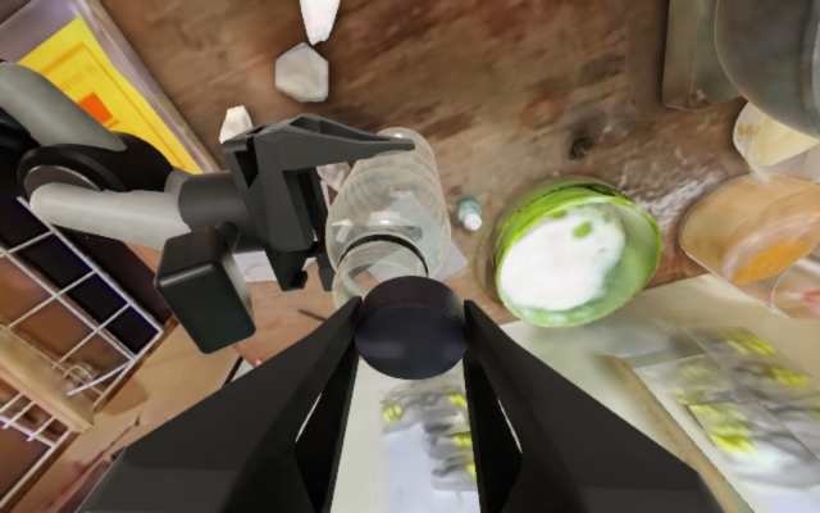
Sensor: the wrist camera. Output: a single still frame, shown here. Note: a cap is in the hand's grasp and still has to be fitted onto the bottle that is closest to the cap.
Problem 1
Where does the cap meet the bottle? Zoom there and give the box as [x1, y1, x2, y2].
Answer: [250, 190, 560, 500]
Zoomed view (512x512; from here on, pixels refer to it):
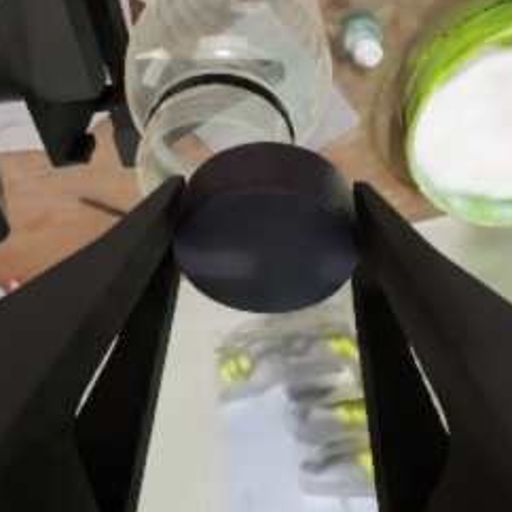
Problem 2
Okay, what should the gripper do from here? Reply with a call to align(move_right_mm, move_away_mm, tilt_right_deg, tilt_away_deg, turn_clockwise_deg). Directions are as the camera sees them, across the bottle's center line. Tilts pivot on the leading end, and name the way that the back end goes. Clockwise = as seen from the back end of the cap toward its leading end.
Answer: align(-12.7, -2.2, 1, 0, 0)
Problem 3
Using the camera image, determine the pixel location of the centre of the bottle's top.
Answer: x=214, y=180
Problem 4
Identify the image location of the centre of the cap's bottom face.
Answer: x=267, y=210
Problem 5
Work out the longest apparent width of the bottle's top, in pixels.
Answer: 157 px
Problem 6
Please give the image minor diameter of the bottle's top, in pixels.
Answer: 119 px
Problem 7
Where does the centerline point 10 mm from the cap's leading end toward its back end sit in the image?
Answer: x=267, y=244
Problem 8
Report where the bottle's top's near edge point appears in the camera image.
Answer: x=217, y=115
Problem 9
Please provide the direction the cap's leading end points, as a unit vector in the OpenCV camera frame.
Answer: [0.02, -0.54, 0.84]
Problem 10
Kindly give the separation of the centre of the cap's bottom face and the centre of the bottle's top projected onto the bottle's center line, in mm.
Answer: 6 mm
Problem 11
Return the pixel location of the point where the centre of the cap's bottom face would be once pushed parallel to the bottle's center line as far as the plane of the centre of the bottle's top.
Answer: x=267, y=191
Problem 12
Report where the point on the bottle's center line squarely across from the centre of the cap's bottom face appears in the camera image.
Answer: x=211, y=199
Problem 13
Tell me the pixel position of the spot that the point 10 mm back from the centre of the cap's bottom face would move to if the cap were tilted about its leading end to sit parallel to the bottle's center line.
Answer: x=267, y=243
